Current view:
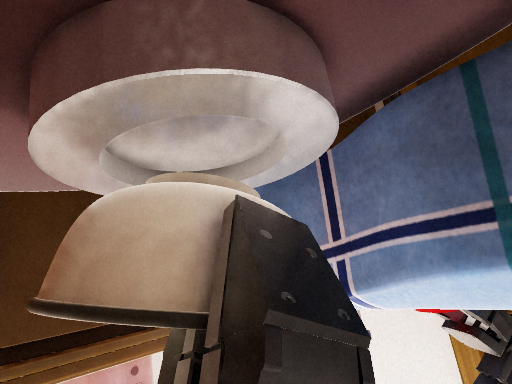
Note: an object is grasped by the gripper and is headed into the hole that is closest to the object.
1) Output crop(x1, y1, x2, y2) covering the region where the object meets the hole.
crop(40, 74, 350, 384)
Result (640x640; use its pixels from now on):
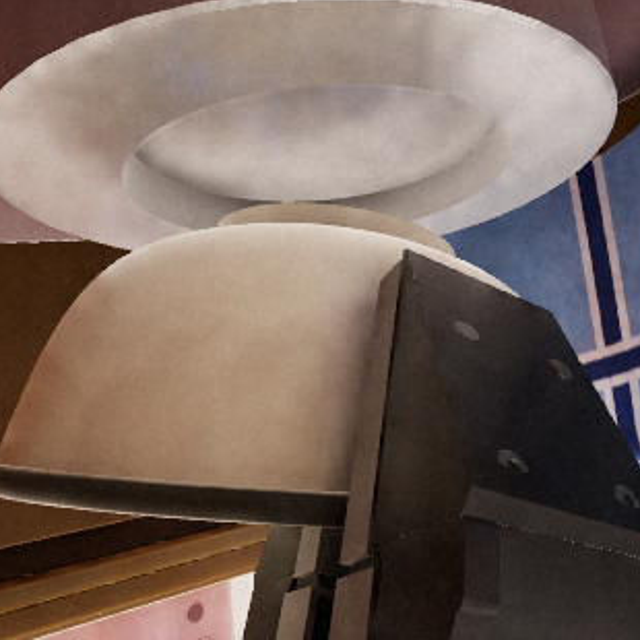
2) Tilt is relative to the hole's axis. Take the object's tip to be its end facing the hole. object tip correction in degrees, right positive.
-13
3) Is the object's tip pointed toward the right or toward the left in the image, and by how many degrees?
Toward the right, 13°
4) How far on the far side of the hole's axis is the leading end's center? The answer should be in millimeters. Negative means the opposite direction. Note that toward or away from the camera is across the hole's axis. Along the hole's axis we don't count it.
1.8
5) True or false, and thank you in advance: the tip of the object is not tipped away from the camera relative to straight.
False
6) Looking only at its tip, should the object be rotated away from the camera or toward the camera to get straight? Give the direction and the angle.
Toward the camera, 3°
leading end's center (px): (339, 249)
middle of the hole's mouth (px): (330, 181)
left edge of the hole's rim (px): (133, 201)
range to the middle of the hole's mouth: 14.3 cm
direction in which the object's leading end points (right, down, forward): [0.06, -0.94, 0.34]
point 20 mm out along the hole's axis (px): (340, 267)
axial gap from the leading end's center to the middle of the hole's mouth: 15.4 mm
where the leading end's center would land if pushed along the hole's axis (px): (331, 184)
